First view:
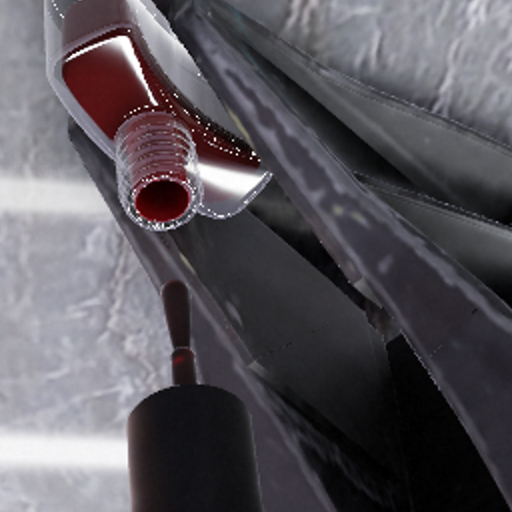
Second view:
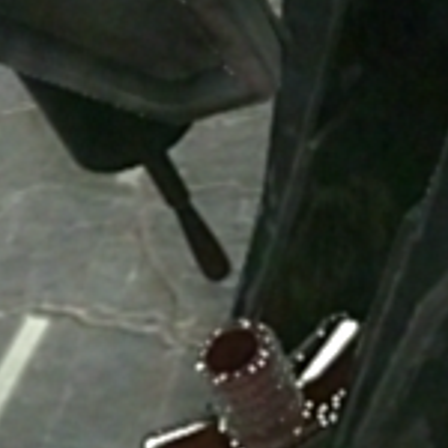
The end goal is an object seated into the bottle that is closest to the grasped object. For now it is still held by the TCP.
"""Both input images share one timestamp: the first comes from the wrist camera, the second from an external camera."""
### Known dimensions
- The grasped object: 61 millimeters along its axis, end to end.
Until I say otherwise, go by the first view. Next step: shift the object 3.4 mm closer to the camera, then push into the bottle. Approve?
Yes. It's already straight, so go ahead.
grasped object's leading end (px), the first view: (174,286)
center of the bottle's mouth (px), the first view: (162,201)
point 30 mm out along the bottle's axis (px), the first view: (178,353)
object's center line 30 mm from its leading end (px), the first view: (190,457)
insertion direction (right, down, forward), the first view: [-0.09, -0.82, 0.57]
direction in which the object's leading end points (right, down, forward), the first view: [-0.08, -0.81, 0.58]
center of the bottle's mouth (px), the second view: (231,350)
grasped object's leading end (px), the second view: (219,273)
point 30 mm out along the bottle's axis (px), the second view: (141,189)
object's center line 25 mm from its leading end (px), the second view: (132,124)
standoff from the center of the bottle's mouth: 14.3 mm
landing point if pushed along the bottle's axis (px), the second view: (256,345)
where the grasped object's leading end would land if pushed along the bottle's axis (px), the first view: (167,219)
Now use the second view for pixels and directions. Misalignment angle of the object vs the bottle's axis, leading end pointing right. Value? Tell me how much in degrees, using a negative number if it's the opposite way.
1
